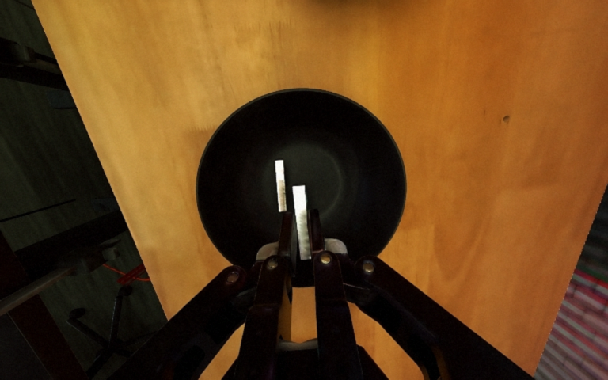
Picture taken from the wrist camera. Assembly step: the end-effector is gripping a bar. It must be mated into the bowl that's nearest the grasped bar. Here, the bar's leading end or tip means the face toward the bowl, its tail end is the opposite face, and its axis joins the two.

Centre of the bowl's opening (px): [304, 204]
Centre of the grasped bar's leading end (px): [303, 218]
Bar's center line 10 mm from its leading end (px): [302, 222]
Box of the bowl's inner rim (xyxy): [198, 90, 404, 286]
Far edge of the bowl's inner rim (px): [314, 285]
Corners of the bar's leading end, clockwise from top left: [293, 183], [305, 182], [312, 251], [301, 252]
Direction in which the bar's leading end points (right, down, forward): [0.02, -0.16, 0.99]
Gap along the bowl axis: 6.5 mm
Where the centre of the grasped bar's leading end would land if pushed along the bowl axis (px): [302, 215]
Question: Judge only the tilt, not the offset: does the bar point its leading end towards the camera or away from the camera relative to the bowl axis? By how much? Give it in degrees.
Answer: Away, 8°
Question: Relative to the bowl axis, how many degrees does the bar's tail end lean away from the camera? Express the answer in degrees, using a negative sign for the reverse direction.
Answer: -8
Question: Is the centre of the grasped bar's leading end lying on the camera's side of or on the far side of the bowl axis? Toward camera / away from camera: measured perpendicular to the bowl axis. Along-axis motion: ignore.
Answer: Far side
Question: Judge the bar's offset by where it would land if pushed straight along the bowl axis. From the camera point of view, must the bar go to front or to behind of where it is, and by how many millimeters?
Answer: To front, 9.5 mm
